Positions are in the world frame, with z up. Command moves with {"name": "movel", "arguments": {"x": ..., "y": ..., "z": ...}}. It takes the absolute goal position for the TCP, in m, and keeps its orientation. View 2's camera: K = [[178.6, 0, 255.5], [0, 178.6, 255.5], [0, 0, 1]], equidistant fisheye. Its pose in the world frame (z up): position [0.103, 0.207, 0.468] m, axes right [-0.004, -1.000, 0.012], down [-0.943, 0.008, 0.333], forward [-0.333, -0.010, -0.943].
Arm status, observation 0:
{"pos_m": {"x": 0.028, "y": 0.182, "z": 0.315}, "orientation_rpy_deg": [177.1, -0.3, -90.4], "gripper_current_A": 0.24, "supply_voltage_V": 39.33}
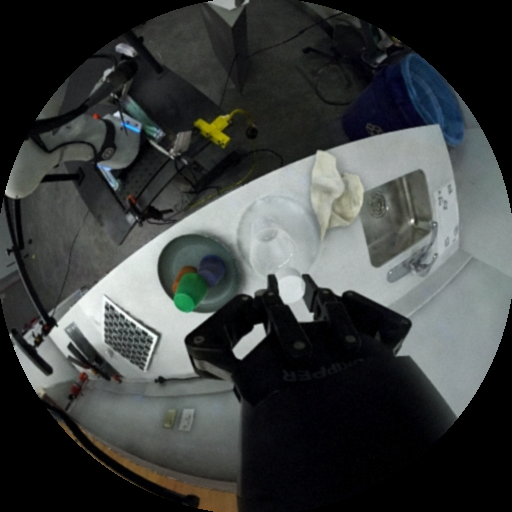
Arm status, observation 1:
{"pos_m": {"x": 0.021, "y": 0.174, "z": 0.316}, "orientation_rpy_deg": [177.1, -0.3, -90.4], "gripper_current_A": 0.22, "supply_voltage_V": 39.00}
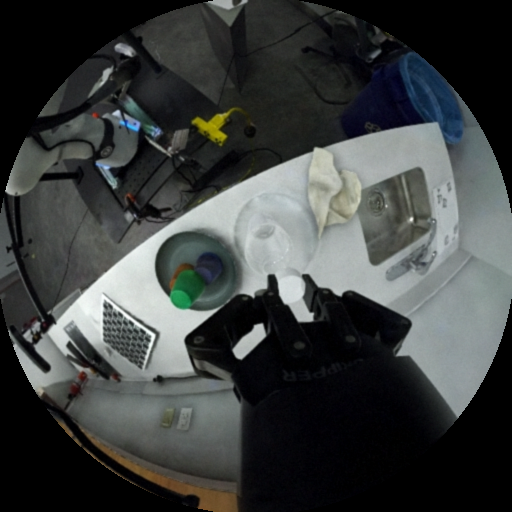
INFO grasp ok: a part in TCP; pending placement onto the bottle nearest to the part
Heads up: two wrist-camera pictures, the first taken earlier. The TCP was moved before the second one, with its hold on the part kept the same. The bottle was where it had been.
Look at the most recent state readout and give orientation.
[177.1, -0.3, -90.4]

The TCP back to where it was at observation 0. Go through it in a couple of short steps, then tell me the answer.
Now at {"x": 0.021, "y": 0.174, "z": 0.316}
Move by {"x": 0.007, "y": 0.008, "z": -0.001}
x: 0.021 + 0.007 = 0.028
y: 0.174 + 0.008 = 0.182
z: 0.316 - 0.001 = 0.315
Answer: {"name": "movel", "arguments": {"x": 0.028, "y": 0.182, "z": 0.315}}
